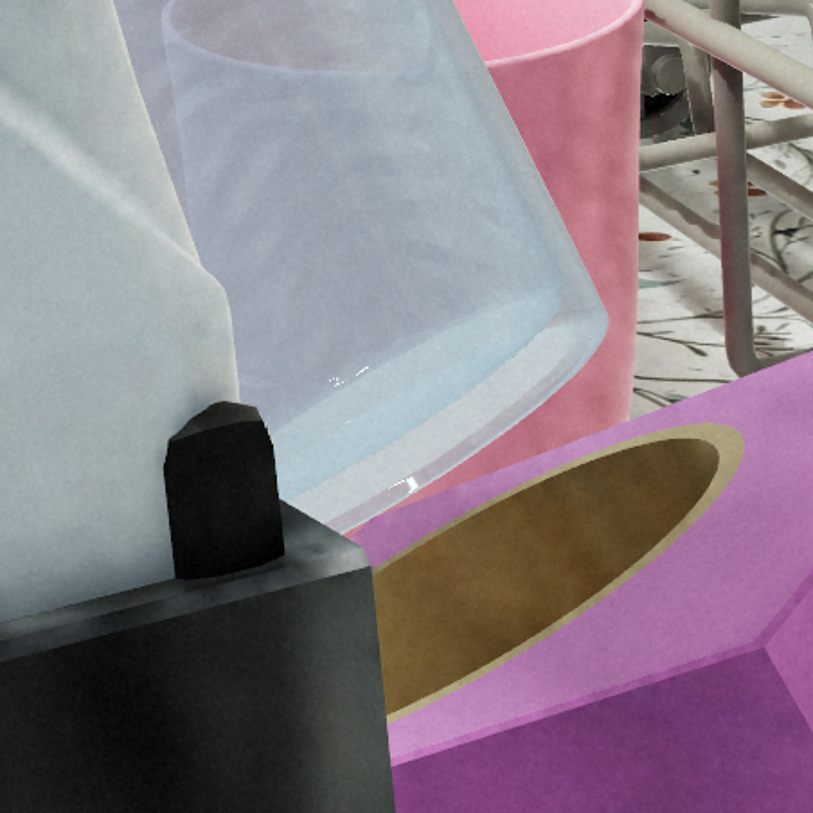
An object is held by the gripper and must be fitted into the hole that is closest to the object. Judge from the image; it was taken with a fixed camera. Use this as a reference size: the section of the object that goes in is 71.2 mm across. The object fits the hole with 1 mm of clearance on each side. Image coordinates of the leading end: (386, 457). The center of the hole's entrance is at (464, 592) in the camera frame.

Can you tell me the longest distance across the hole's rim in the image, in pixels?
579
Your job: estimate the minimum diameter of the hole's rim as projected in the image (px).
137
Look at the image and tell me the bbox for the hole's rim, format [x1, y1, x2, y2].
[216, 438, 719, 755]
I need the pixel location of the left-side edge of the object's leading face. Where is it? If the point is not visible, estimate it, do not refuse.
(160, 593)
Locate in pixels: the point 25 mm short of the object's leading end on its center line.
(284, 289)
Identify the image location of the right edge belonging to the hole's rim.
(713, 445)
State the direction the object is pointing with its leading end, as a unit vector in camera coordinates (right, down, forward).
[0.51, 0.84, 0.18]
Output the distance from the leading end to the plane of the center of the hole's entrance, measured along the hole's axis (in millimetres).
19.4
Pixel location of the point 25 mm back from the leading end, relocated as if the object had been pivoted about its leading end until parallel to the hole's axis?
(286, 288)
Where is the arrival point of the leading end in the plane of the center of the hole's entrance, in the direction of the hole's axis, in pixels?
(462, 586)
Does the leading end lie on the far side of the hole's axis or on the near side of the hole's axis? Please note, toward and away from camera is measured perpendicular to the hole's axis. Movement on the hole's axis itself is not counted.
Far side
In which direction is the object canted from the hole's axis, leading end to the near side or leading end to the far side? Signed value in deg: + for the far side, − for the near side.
-1
